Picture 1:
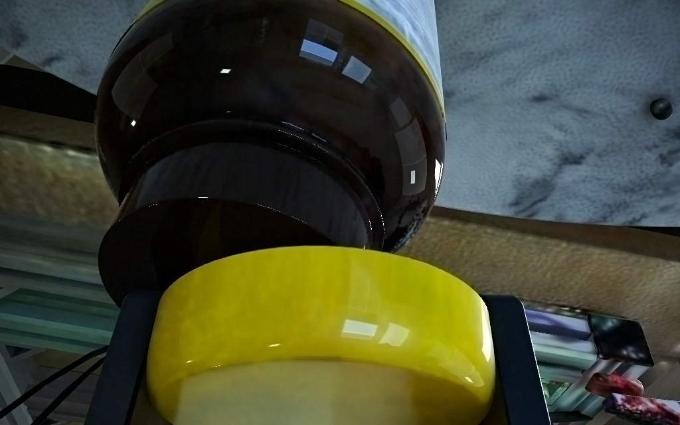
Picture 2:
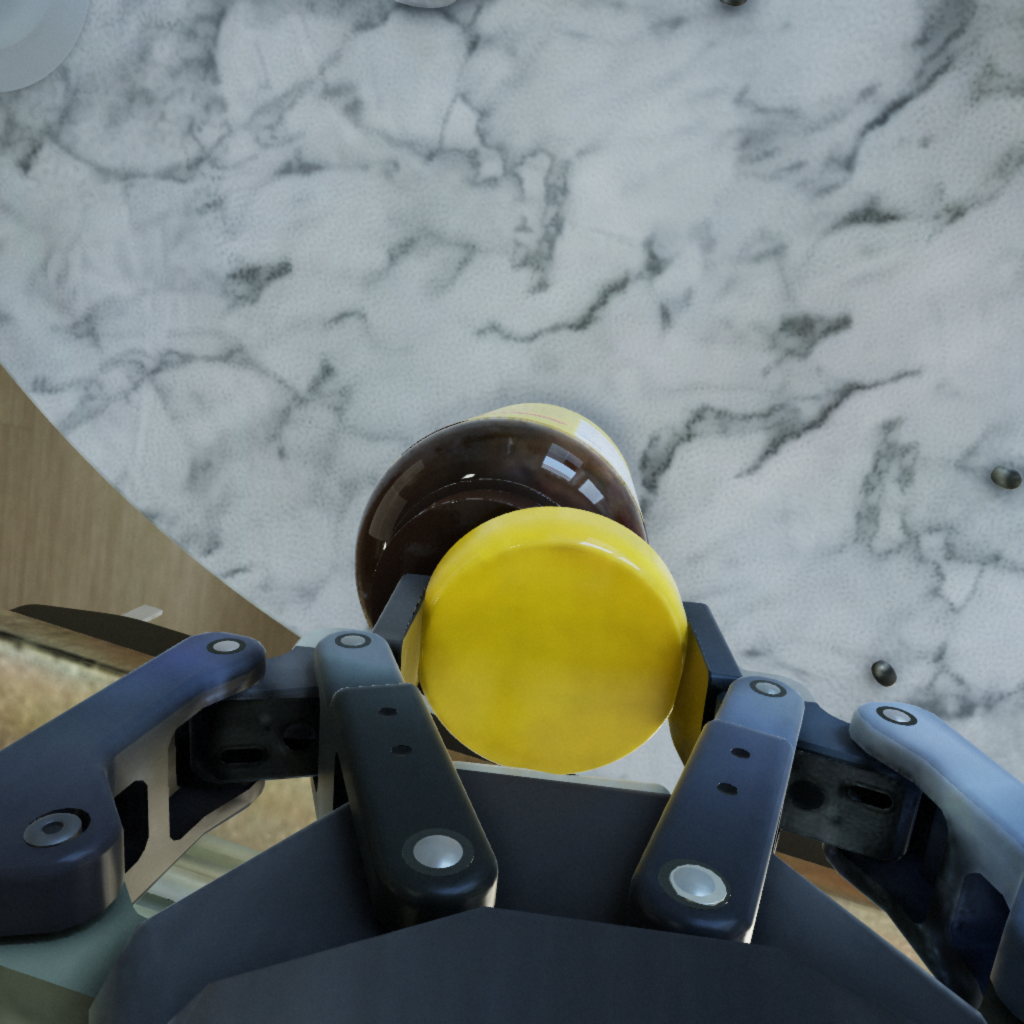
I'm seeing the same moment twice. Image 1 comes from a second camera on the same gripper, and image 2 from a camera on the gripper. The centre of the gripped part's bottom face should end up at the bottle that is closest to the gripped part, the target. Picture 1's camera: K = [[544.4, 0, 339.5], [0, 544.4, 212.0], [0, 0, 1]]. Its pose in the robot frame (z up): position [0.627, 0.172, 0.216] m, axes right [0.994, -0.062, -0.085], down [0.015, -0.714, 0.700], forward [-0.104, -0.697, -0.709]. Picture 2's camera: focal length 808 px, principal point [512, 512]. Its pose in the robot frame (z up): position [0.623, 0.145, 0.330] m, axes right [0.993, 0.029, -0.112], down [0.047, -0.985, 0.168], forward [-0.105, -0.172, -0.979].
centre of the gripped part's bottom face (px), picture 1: [324, 330]
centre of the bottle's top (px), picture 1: [233, 296]
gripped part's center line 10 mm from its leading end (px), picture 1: [322, 387]
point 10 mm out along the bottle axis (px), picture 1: [220, 344]
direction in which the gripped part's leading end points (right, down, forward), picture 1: [0.02, -0.81, 0.59]
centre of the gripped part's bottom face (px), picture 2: [551, 630]
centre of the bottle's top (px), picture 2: [476, 608]
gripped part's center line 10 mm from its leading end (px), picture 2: [550, 653]
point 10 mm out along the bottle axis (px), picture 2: [469, 621]
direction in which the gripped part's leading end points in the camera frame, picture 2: [0.06, -0.33, 0.94]
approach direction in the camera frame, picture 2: [0.11, -0.17, 0.98]
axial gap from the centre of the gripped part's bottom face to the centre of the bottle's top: 5.1 mm
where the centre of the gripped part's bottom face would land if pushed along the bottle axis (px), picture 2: [552, 622]
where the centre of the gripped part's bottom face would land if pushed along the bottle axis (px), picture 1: [327, 306]
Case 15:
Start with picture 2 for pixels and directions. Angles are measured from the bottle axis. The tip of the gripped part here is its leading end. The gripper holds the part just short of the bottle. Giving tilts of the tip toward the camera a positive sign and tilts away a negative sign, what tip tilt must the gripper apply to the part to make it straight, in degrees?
-8°
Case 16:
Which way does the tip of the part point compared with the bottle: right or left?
Left
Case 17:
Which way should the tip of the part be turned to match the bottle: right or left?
Right
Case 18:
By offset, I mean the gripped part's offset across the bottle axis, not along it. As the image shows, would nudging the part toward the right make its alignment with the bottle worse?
Yes
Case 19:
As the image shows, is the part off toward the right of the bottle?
Yes
